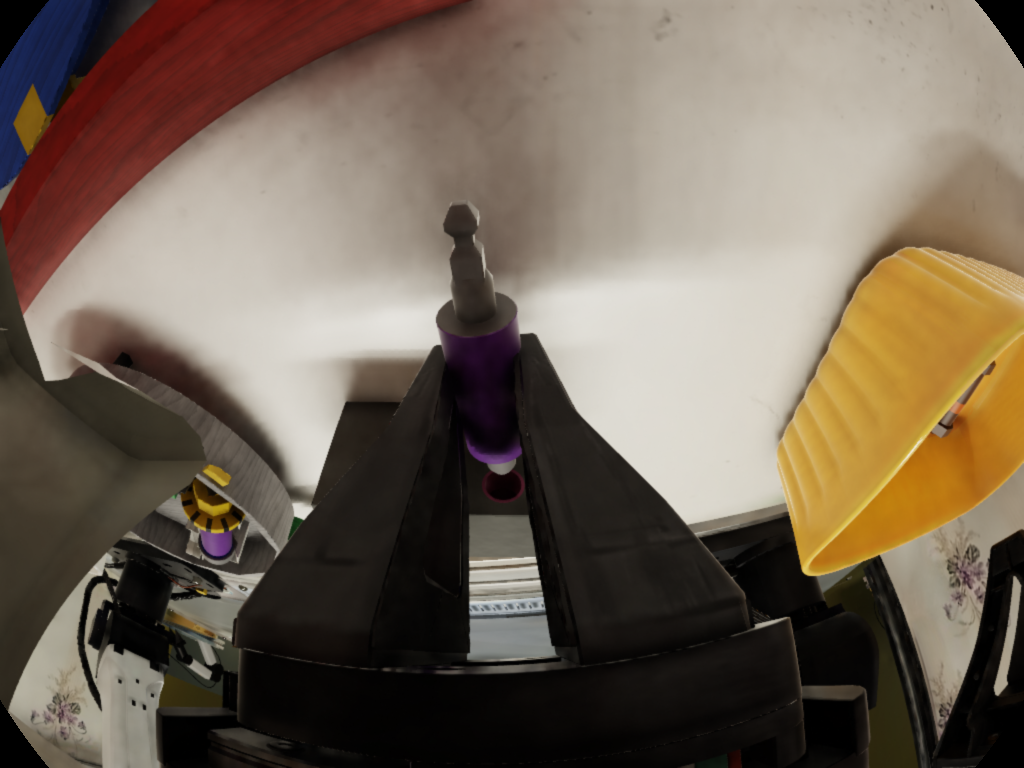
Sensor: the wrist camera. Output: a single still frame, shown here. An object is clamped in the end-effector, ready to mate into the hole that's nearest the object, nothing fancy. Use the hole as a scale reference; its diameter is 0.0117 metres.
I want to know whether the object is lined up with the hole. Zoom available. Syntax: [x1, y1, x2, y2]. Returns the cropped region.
[430, 380, 560, 510]
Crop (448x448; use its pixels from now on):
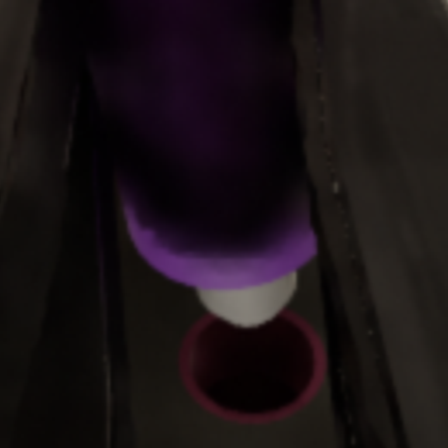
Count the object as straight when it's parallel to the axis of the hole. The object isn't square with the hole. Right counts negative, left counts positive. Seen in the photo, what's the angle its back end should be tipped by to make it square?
-6°
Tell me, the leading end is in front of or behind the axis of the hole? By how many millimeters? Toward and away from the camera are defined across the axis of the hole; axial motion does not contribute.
Behind, 3 mm
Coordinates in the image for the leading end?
(249, 299)
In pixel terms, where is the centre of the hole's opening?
(252, 360)
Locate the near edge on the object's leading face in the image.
(249, 333)
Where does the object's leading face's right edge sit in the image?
(290, 297)
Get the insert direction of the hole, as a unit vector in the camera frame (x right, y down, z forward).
[-0.03, 0.74, 0.68]
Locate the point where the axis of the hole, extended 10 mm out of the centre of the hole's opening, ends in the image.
(254, 298)
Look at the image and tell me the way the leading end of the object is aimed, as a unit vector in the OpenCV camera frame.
[0.08, 0.72, 0.69]
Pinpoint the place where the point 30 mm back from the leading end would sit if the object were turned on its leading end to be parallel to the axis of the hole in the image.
(255, 66)
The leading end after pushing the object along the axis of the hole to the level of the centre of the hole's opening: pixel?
(248, 336)
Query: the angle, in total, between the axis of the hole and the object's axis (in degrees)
7 deg
